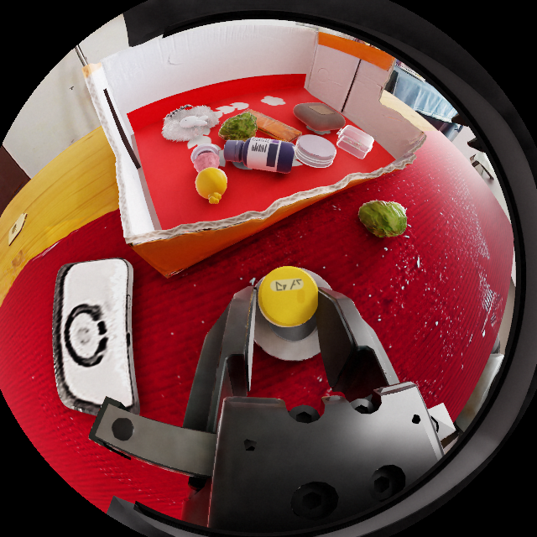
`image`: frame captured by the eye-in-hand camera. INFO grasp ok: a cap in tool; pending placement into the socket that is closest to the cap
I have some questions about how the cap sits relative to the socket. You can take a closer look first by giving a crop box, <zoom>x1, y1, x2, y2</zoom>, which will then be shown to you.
<zoom>220, 220, 350, 350</zoom>
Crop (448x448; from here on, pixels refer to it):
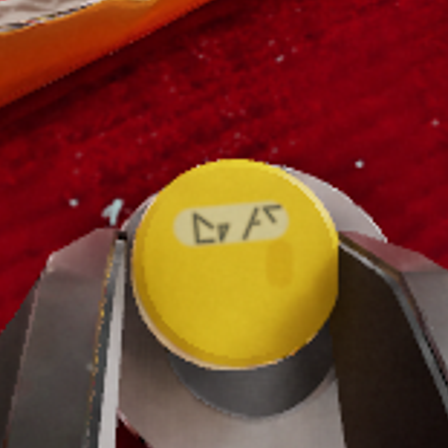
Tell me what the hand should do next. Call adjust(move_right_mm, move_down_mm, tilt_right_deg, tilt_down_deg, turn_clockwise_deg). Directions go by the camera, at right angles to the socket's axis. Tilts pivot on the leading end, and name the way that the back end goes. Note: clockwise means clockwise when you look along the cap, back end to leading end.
adjust(5.2, 7.3, 3, -4, 0)
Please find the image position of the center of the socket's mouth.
(259, 319)
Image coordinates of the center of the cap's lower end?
(230, 271)
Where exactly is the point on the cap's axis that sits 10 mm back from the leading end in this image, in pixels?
(238, 262)
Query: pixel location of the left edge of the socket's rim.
(160, 319)
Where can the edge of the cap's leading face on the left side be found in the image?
(131, 270)
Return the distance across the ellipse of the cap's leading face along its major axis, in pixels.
195 px
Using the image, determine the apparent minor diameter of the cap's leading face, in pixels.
191 px
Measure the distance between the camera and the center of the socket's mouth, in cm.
11.4 cm
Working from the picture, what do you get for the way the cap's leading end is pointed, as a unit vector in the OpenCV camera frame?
[-0.03, 0.28, 0.96]
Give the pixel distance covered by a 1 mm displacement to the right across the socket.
6.0
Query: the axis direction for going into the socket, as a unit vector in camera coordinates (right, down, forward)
[-0.09, 0.34, 0.94]
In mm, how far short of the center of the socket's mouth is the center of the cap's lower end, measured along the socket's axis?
Can't tell exactly from nearly end-on: about 0 to 6 mm. A look from the side would settle it.
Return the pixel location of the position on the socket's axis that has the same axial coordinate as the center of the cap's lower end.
(263, 317)
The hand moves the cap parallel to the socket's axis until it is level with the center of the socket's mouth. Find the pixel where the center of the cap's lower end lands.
(227, 275)
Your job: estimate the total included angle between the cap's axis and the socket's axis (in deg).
4.7°
